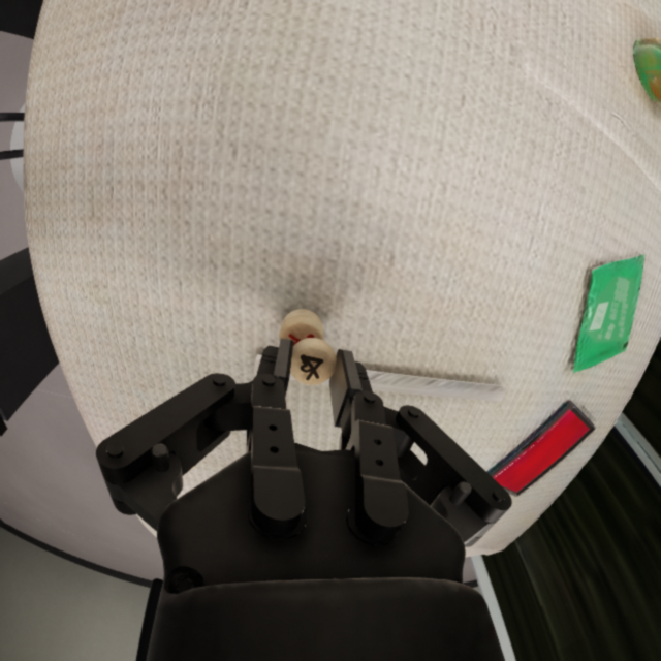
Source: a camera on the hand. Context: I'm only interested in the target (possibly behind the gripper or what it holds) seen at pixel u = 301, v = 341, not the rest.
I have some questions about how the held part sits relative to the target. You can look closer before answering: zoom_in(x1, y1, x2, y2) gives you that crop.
zoom_in(250, 290, 360, 400)
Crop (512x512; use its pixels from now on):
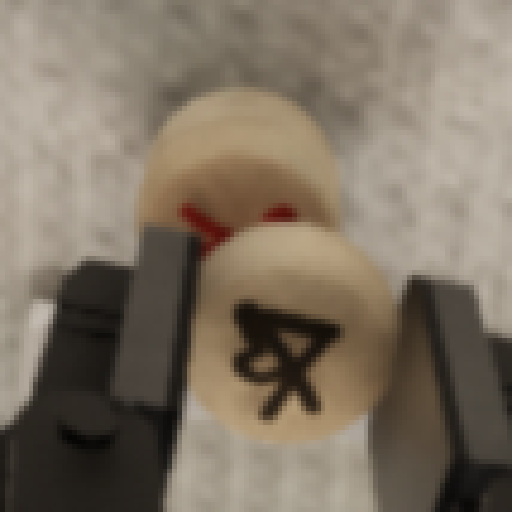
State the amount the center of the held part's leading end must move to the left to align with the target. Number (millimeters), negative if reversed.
6.0
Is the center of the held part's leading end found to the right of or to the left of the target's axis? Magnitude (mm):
6.0 mm right
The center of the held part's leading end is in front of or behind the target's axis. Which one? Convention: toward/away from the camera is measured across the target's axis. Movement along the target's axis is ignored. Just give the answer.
behind
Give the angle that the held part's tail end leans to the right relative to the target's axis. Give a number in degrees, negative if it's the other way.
0
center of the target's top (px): [237, 242]
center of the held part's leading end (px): [287, 308]
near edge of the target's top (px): [238, 153]
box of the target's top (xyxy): [141, 155, 335, 324]
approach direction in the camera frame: [-0.05, -0.47, 0.88]
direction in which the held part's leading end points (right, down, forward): [-0.06, -0.45, 0.89]
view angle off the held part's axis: 31°
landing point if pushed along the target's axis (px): [287, 269]
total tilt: 2°
